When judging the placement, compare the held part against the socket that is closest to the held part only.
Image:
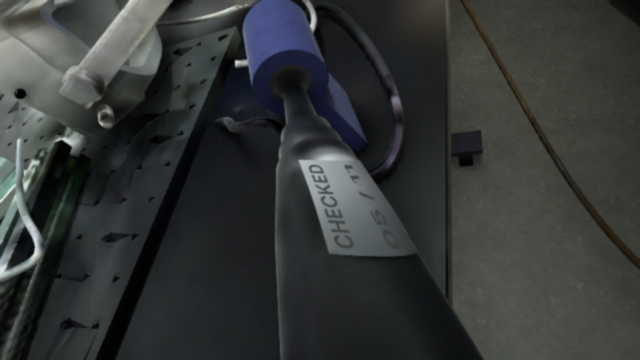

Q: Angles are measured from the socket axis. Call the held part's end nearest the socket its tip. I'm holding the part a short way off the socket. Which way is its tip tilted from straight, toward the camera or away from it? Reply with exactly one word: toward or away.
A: away

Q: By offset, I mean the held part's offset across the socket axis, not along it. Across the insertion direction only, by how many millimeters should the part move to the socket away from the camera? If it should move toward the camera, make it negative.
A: -5 mm

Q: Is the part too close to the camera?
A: No.

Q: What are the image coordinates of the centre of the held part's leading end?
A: (294, 94)

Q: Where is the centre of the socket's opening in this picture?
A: (291, 84)

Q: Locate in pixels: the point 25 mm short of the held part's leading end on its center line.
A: (304, 129)

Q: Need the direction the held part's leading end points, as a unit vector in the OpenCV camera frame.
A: [-0.21, -0.70, 0.69]

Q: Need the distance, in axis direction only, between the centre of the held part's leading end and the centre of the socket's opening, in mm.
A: 1

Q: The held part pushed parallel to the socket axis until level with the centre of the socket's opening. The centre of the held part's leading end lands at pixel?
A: (294, 93)

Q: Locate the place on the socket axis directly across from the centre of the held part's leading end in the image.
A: (291, 86)
